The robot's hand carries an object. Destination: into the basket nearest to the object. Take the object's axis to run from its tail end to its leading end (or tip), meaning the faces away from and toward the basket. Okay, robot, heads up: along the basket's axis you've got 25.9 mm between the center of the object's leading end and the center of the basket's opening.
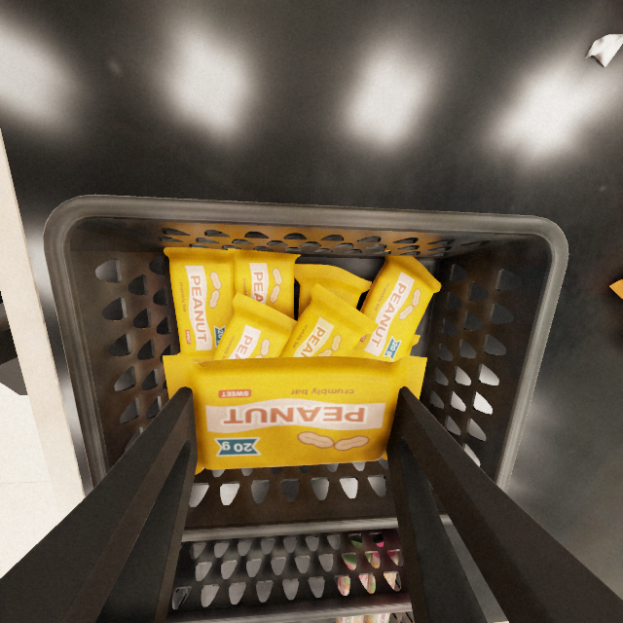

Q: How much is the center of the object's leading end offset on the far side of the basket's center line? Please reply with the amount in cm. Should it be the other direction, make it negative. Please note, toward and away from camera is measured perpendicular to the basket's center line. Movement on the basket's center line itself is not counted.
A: -1.7

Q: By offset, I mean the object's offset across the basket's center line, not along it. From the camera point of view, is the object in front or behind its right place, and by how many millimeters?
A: In front, 17 mm

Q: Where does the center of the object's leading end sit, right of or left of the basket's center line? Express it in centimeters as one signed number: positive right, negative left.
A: -0.9

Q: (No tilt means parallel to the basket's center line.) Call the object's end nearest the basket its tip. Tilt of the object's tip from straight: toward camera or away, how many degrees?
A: Toward, 4°
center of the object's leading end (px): (296, 400)
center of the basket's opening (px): (322, 397)
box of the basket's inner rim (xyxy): [55, 213, 562, 536]
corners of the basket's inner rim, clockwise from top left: (55, 213), (562, 234), (490, 513), (116, 536)
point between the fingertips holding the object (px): (297, 391)
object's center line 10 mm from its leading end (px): (298, 422)
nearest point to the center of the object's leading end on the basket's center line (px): (331, 439)
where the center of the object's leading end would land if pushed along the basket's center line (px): (294, 364)
